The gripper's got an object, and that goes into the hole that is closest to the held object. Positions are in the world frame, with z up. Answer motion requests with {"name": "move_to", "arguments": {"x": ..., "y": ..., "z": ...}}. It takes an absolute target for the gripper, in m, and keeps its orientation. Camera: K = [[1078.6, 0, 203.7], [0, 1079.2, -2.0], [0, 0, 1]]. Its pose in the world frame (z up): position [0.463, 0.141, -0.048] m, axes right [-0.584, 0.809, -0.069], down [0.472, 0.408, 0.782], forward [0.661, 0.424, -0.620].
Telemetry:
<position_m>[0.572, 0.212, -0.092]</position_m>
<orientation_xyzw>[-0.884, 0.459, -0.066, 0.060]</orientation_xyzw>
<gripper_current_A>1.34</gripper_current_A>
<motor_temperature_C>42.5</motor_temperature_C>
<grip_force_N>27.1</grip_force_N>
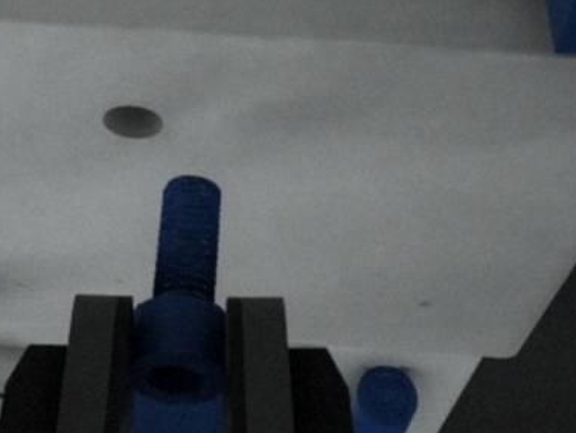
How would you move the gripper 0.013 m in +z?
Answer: {"name": "move_to", "arguments": {"x": 0.572, "y": 0.212, "z": -0.079}}
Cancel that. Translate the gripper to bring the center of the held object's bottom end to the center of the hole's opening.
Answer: {"name": "move_to", "arguments": {"x": 0.579, "y": 0.205, "z": -0.103}}
